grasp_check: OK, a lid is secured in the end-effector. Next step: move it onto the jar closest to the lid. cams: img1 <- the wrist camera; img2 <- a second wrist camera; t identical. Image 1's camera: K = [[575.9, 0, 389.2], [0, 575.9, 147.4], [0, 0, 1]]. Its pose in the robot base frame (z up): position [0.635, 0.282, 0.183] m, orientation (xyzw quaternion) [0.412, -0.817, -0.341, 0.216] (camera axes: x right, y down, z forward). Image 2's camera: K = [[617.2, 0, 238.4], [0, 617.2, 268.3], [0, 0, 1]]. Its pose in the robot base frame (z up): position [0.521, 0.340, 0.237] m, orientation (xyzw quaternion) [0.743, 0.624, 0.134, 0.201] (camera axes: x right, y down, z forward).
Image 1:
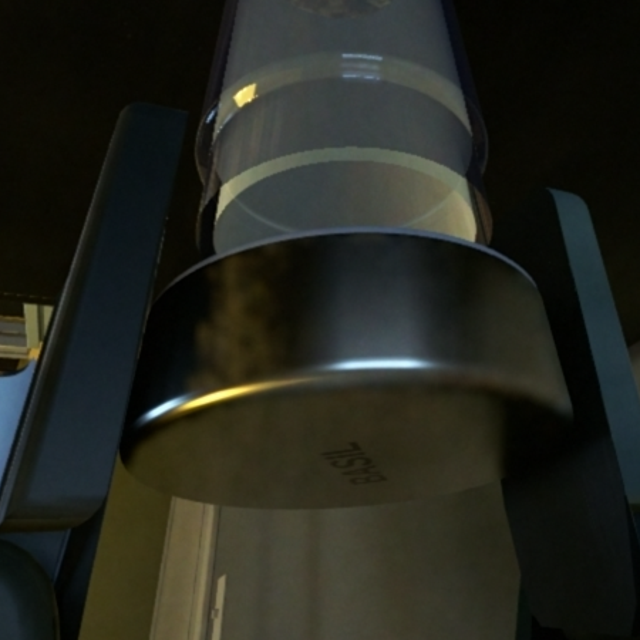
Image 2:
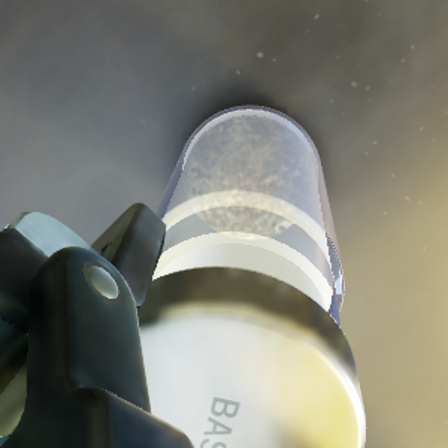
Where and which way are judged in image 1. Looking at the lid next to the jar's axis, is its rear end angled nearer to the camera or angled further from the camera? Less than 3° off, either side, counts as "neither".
neither

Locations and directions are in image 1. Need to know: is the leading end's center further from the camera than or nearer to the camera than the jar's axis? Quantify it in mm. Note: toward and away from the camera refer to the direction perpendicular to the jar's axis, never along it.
2.3 mm nearer
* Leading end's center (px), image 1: [350, 333]
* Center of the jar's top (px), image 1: [345, 177]
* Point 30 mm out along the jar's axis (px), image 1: [350, 378]
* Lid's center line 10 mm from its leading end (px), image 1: [353, 424]
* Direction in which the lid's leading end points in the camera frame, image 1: [-0.08, -0.74, 0.67]
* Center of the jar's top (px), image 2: [237, 295]
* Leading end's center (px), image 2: [222, 382]
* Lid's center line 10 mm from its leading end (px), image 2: [217, 422]
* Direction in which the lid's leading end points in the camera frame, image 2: [0.05, -0.46, 0.89]
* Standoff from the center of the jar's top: 25.6 mm
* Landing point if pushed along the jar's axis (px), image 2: [232, 304]
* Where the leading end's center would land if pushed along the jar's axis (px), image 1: [345, 167]
